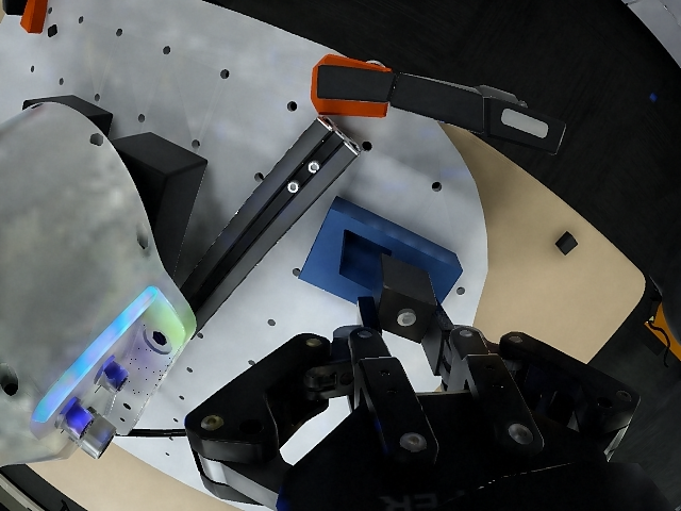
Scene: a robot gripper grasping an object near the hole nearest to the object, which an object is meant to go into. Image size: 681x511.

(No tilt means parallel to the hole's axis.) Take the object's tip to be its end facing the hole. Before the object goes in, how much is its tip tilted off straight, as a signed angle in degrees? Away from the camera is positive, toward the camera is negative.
-10°
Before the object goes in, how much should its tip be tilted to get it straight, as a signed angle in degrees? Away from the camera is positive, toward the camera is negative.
+10°
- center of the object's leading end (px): [398, 282]
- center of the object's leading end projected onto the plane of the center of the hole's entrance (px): [398, 278]
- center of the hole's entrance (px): [365, 264]
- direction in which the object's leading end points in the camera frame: [0.03, -0.56, 0.83]
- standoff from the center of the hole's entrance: 0.004 m
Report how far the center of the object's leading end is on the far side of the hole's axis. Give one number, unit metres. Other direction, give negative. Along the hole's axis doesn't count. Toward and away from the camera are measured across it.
0.007
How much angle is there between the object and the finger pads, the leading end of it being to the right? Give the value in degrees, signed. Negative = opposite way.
2
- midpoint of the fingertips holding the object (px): [395, 316]
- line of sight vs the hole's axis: 26°
